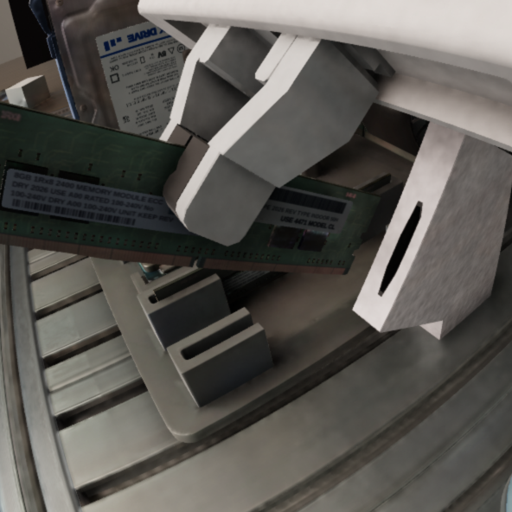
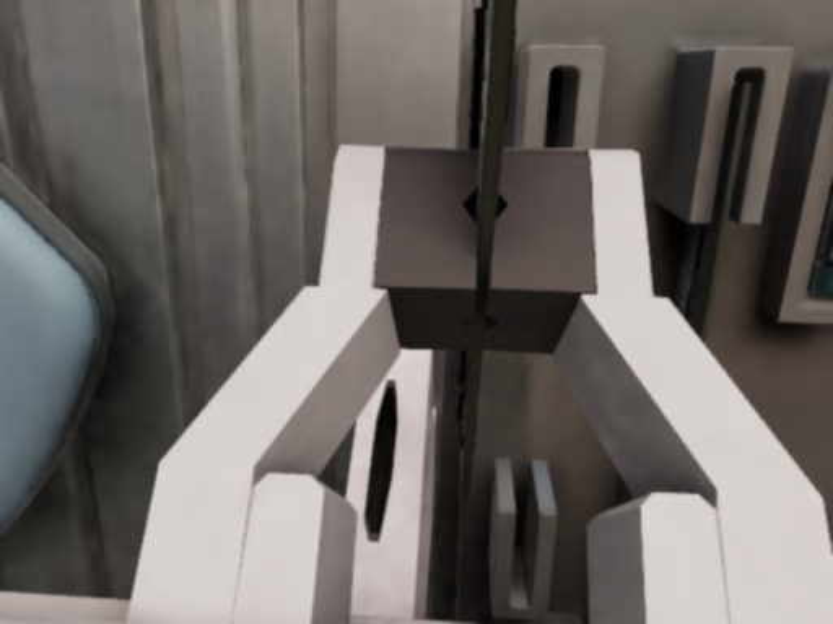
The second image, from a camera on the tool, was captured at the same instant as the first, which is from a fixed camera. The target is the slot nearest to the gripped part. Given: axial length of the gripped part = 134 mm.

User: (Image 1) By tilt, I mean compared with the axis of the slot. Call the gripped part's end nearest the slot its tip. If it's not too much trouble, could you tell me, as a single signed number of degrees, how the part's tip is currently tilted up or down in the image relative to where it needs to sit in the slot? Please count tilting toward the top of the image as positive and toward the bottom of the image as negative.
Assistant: -2°
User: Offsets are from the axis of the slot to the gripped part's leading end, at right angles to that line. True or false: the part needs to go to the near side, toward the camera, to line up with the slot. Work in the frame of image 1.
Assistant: True
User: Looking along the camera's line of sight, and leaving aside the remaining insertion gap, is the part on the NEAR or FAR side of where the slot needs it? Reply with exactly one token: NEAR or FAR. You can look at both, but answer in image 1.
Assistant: FAR
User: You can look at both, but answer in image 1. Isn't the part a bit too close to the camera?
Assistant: No
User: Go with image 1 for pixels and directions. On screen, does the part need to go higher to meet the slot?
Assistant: No
